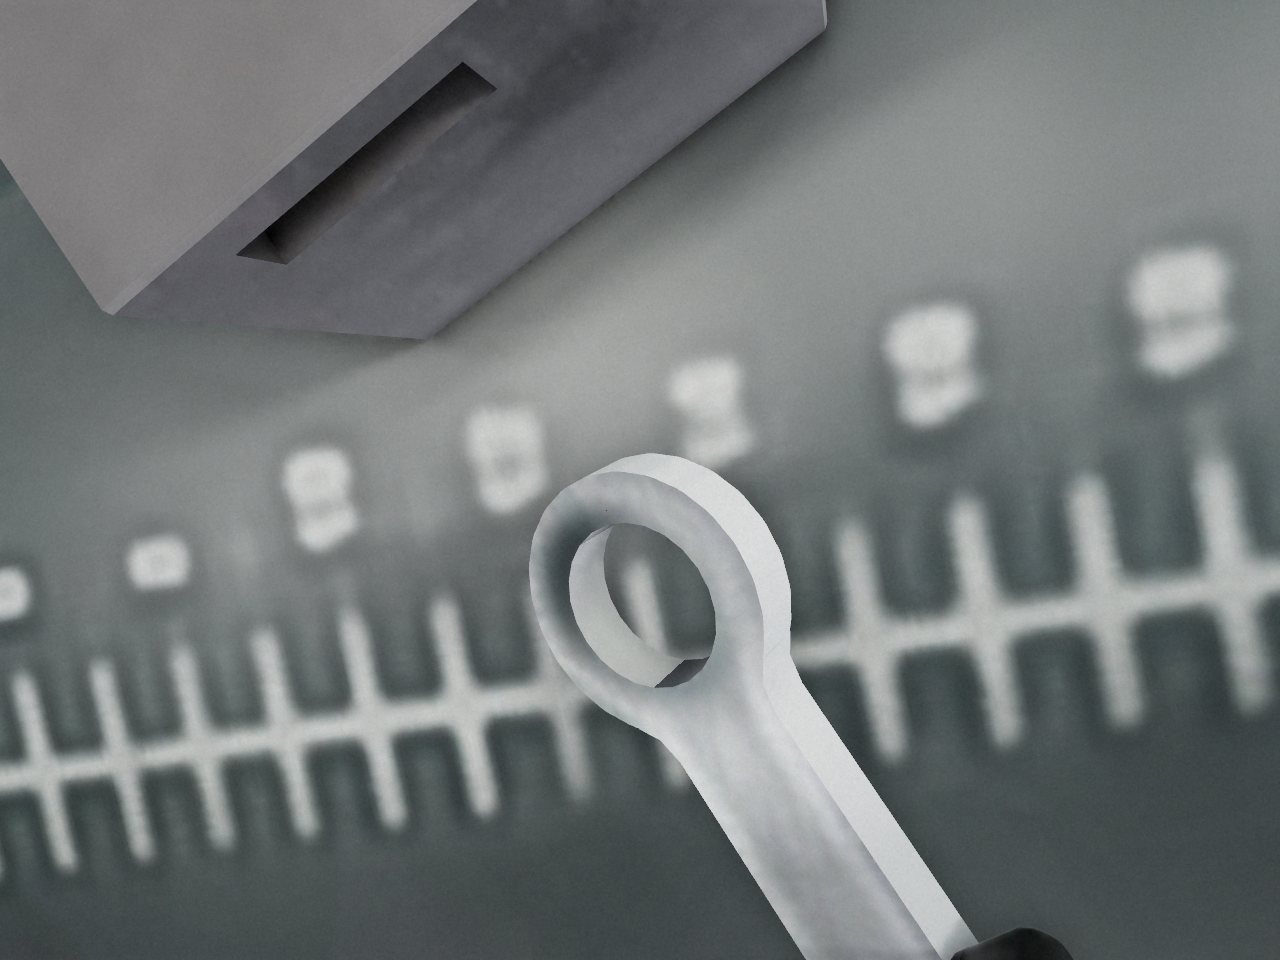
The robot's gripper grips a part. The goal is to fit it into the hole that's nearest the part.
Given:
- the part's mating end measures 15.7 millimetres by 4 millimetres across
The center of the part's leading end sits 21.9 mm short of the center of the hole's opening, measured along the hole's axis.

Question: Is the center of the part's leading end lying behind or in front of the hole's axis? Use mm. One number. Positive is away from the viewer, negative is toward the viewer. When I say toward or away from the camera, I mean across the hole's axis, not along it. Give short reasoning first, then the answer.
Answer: Leading end at [583, 478], hole at [367, 170]
Gap along the axis ≈ 21.9 mm
Pushed straight in, it lands at [381, 184]
Its miss has a component of 18.9 px away from the viewer
Scale that way ≈ 6.94 px/mm
Offset = 18.9 / 6.94 = 2.7 mm
Final answer: 2.7
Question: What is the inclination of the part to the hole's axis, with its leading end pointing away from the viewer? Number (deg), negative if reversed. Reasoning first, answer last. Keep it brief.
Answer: If it were straight, the part would be seen about 86° from end-on
It's seen about 85° from end-on
Its tail end leans 86 - 85 = 1° toward the viewer, so its leading end points away from the viewer
Final answer: 1
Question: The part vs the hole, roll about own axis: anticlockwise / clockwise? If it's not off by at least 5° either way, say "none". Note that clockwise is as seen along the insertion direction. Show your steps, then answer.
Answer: Across its leading end, its midline runs from [537, 512] to [632, 441]
Matched to the hole, that would run from [525, 518] to [643, 437]
So it's rolled about 21° anticlockwise
Final answer: Anticlockwise
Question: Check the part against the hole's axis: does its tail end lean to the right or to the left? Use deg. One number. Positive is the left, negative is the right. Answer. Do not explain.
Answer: 1
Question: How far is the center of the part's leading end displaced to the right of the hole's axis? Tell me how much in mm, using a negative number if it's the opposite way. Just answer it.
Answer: 0.2
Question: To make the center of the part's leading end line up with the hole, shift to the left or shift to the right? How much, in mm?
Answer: 0.2 mm left
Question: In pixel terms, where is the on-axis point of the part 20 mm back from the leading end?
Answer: [767, 759]
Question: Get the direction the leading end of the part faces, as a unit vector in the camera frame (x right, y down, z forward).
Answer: [-0.55, -0.83, 0.05]
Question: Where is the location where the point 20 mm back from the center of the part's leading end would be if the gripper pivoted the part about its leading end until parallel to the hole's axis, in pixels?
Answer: [771, 754]
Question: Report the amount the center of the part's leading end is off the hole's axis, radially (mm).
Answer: 2.7
